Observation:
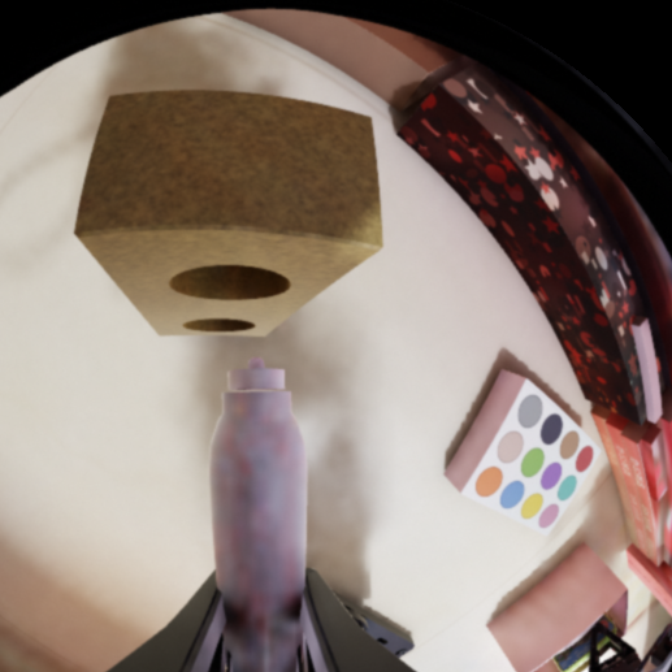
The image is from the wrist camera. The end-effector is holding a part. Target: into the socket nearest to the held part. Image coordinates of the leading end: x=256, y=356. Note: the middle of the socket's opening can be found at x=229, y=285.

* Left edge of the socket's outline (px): x=170, y=286
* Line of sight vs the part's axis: 84°
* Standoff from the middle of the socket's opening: 16.8 mm
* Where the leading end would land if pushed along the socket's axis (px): x=257, y=285
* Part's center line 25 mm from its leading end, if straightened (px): x=254, y=465

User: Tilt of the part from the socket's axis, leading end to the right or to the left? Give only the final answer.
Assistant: Left
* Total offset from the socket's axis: 6.3 mm
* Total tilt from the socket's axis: 2°
